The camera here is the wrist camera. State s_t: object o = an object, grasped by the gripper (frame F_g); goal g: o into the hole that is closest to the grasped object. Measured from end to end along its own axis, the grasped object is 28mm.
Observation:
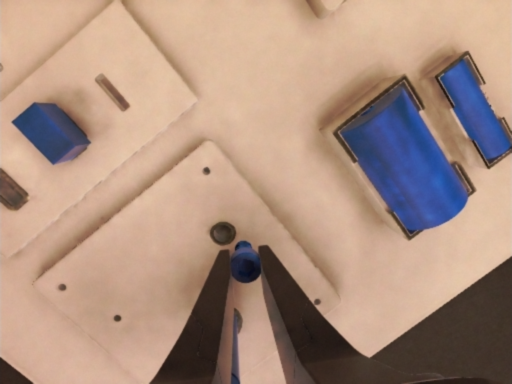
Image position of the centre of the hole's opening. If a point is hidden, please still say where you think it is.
(223, 233)
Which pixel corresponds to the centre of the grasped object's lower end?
(243, 248)
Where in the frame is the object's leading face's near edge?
(243, 240)
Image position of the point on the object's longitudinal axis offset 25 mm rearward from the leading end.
(246, 265)
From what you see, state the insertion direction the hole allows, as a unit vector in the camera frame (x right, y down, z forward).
[-0.09, -0.23, 0.97]
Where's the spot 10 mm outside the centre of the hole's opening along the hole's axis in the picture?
(222, 241)
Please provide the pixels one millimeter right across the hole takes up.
2.1
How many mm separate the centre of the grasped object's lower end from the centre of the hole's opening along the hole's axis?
3 mm
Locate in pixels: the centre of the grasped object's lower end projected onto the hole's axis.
(222, 236)
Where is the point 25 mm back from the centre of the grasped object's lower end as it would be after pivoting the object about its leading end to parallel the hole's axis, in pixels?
(246, 273)
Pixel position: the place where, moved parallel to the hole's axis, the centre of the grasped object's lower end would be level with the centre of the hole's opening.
(243, 245)
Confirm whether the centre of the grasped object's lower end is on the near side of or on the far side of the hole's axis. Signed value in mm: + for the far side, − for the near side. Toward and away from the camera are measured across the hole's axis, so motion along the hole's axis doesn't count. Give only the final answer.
7
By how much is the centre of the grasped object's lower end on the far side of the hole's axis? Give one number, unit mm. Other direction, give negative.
7
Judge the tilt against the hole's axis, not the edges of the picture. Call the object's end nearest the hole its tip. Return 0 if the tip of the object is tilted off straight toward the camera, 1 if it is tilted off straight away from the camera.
1
